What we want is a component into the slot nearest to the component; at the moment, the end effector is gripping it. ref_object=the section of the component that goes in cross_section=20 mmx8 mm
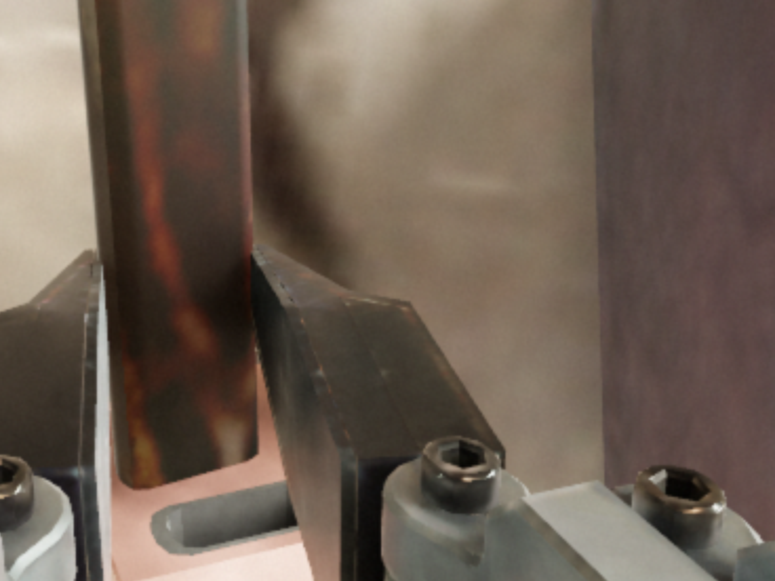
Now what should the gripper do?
Tilt the component's tail end 3 deg farther from the camera, pivoting on its leading end. Twist it 5 deg clockwise, as seen from its tail end. Move the component 7.3 mm right and 6.3 mm closer to the camera. Then guide it straight in.

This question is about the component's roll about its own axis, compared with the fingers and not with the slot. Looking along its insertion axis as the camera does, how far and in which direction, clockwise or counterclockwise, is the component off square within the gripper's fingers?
It's 19° counterclockwise off square in the fingers.

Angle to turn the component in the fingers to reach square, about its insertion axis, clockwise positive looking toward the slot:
+19°

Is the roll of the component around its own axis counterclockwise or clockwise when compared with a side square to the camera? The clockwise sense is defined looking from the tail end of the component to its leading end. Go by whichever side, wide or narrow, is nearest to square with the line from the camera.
Counterclockwise

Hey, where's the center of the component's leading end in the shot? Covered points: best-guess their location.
(187, 458)

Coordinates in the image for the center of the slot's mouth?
(245, 514)

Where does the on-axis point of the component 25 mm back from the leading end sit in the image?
(178, 294)

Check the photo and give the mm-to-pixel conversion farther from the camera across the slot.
4.8

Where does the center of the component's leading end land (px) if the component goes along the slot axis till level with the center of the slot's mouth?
(189, 487)

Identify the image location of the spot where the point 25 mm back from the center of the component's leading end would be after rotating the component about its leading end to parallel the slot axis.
(177, 289)

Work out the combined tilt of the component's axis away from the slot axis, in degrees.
3

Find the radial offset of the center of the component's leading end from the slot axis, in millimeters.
9.7
